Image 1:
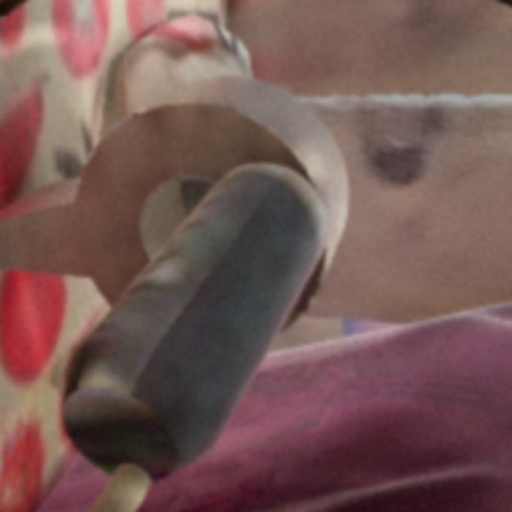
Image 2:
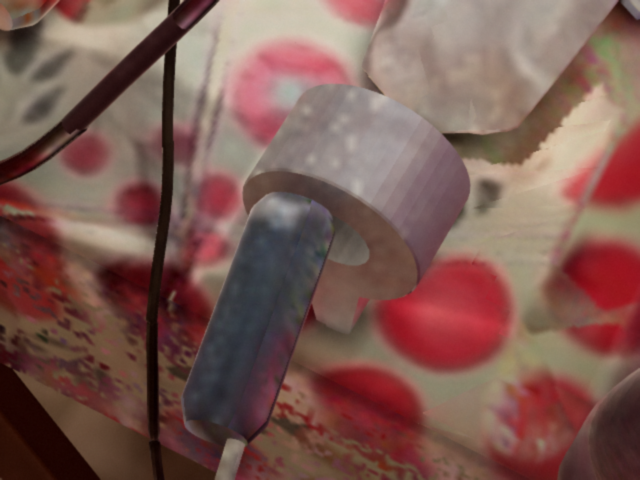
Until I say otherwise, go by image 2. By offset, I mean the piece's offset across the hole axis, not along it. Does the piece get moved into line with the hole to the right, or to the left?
right
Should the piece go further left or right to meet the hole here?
right
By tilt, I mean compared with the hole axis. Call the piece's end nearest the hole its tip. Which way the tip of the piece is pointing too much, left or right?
It points too much to the left.
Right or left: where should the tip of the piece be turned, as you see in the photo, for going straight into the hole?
right
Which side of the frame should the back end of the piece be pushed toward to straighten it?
Left
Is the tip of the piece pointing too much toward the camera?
Yes
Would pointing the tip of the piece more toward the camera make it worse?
Yes
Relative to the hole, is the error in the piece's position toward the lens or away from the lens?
Toward the lens
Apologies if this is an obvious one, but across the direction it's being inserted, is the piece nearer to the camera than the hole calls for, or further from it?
nearer
